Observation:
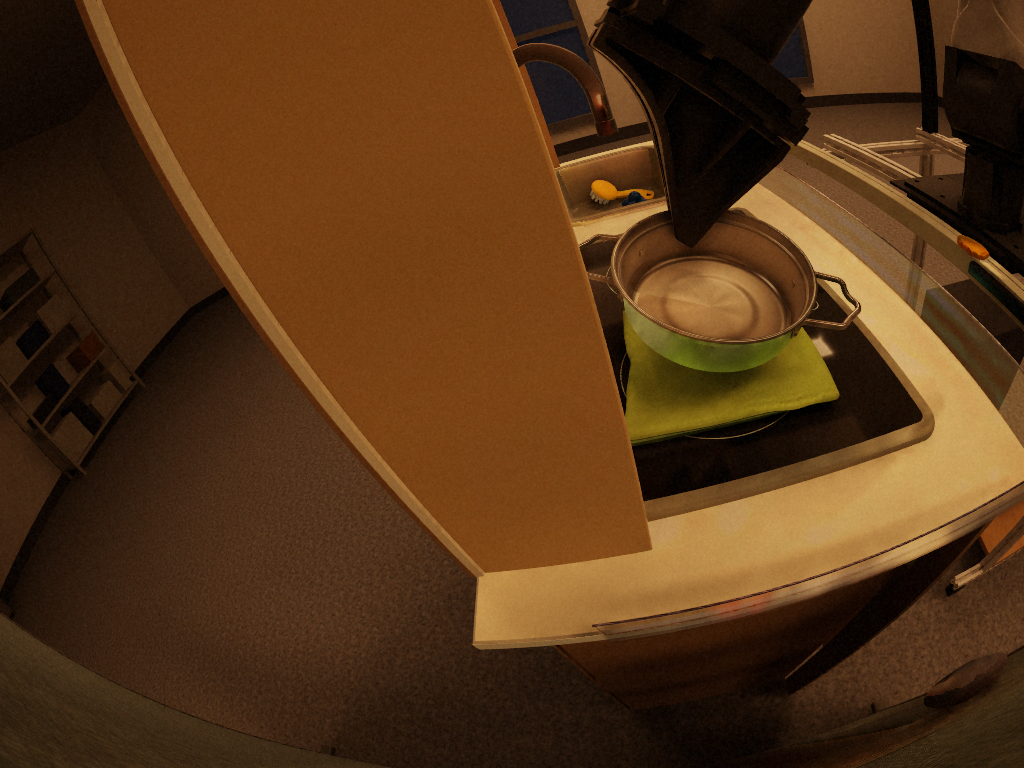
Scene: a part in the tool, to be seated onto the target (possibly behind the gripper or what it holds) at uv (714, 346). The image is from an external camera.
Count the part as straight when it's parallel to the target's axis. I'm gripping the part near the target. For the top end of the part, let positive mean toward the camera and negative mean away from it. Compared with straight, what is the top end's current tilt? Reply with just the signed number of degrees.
9
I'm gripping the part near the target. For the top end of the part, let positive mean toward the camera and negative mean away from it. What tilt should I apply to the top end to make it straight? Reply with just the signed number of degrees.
-9
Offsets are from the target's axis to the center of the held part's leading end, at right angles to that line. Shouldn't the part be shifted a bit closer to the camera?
Yes
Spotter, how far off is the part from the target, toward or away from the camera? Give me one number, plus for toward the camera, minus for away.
-1.4 mm
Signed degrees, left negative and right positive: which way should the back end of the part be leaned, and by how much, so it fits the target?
-10°
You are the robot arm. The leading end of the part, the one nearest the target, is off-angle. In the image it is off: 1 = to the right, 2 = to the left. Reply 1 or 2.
2
